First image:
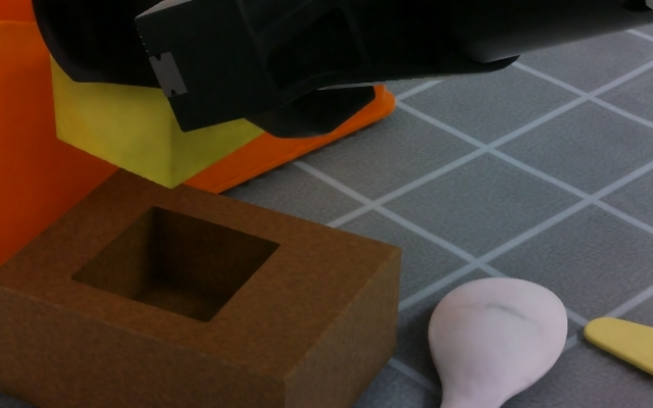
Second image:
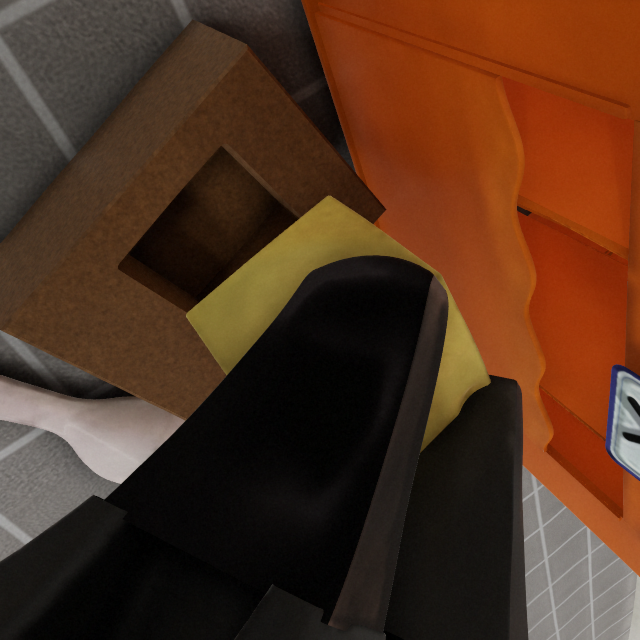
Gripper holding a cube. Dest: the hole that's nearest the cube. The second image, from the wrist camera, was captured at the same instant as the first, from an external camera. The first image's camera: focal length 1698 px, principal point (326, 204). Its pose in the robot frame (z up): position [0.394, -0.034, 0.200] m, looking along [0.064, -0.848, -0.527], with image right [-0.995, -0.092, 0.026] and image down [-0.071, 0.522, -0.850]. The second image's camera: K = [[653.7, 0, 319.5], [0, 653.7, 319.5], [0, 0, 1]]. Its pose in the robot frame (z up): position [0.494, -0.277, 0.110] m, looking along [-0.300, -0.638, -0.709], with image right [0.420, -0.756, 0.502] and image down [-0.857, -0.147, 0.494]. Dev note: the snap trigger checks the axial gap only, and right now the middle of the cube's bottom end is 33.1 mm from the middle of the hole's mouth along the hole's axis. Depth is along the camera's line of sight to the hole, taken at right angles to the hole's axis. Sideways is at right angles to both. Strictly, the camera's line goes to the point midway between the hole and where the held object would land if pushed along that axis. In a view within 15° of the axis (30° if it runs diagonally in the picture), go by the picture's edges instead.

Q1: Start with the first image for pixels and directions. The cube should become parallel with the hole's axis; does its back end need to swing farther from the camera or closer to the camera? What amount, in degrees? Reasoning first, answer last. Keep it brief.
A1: If it were straight, the cube would be seen about 61° from end-on
It's seen about 60° from end-on
Its back end leans 61 - 60 = 1° closer to the camera, so its leading end points farther from the camera
So: Farther, 1°
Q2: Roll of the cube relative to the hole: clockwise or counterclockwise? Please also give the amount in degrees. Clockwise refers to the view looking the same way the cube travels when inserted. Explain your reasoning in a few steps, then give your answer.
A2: Across its leading end, its midline runs from (110, 109) to (225, 158)
Matched to the hole, that would run from (100, 115) to (234, 152)
So it's rolled about 11° clockwise
So: Clockwise, 11°
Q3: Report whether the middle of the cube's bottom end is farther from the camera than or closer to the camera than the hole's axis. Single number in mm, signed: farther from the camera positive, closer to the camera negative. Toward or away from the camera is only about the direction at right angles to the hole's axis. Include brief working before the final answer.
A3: The first image: leading end at (166, 133), hole at (178, 261)
The second image: leading end at (298, 309), hole at (224, 248)
Let g be the gap along the axis, d the offset away from the first image's camera, and s the offset to the right in the first image
s ≈ -1.9 mm
In the first image it looks 28.1 mm out along the axis: 0.83 g + 0.56 d = 28.1
In the second image it looks 2.1 mm across the axis (right is positive): 0.62 d - 0.79 s = 2.1
Solving: g = 33.2 mm, d = 1.0 mm
So: 1.0
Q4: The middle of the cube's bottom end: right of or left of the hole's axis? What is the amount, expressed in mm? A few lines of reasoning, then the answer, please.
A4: Leading end at (166, 133), hole at (178, 261)
Gap along the axis ≈ 33.1 mm
Pushed straight in, it lands at (169, 258)
Its miss has a component of 8.3 px left
Scale that way ≈ 4.36 px/mm
Offset = 8.3 / 4.36 = 1.9 mm
So: Left, 1.9 mm
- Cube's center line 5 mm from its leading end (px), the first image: (165, 113)
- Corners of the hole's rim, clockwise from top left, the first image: (68, 279), (152, 204), (284, 244), (206, 323)
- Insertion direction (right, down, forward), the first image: [-0.03, 0.85, 0.53]
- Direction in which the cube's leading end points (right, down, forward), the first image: [-0.01, 0.85, 0.53]
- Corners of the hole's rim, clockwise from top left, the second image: (224, 140), (318, 233), (224, 338), (114, 266)
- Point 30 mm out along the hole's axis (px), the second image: (284, 310)
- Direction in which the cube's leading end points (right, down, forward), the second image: [-0.50, -0.48, 0.72]
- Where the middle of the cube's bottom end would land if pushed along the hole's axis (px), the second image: (230, 241)
